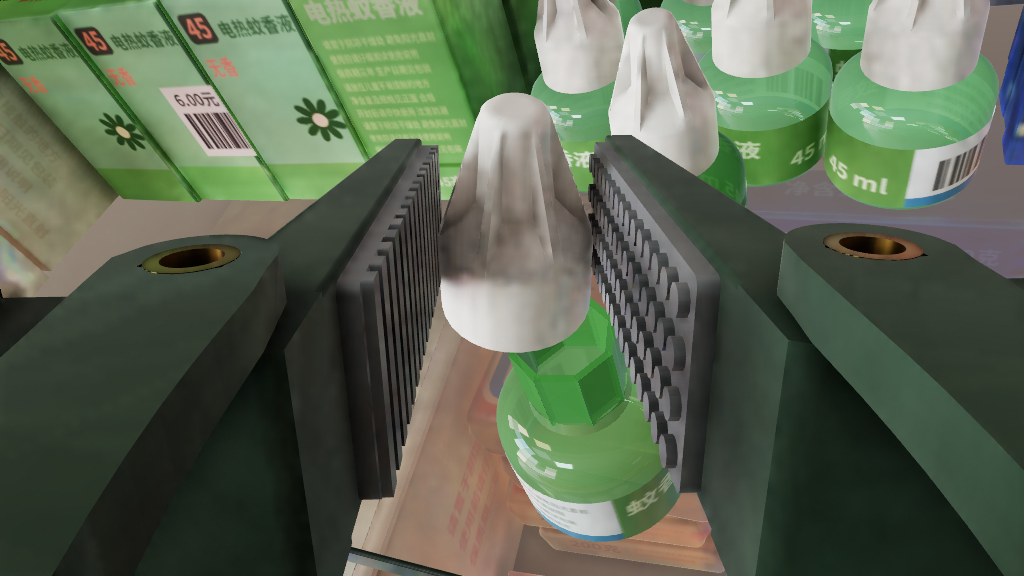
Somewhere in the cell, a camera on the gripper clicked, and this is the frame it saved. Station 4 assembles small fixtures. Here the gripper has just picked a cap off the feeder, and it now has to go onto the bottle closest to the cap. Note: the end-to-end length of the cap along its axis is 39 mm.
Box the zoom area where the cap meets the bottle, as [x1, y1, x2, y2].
[220, 10, 680, 470]
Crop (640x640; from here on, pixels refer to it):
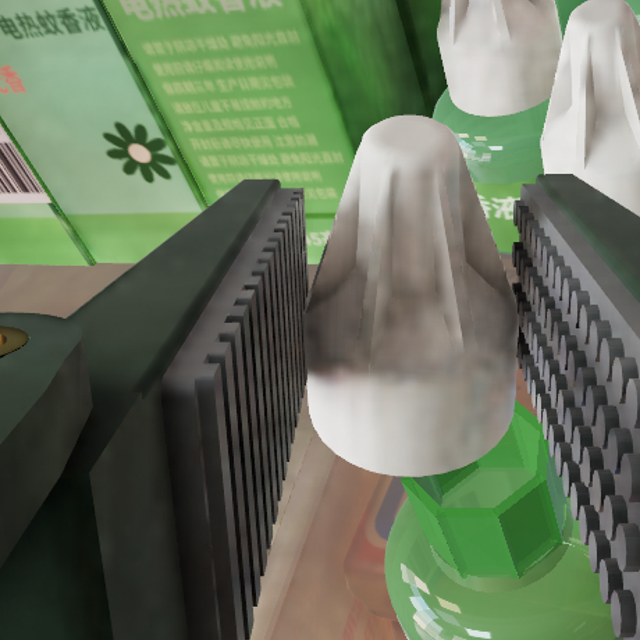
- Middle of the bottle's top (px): (474, 454)
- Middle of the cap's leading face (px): (411, 400)
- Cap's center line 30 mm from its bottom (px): (409, 208)
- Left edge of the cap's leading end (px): (310, 418)
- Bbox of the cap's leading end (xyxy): [309, 332, 514, 478]
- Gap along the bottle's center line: 11.0 mm
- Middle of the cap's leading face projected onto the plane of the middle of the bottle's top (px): (431, 449)

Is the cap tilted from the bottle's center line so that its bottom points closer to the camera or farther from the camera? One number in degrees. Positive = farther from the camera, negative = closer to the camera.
-1.0

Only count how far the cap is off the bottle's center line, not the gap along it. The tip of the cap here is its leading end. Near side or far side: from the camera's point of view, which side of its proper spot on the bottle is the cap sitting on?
Far side

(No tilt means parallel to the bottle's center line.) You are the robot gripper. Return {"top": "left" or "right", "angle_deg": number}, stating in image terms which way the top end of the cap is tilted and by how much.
{"top": "right", "angle_deg": 14.6}
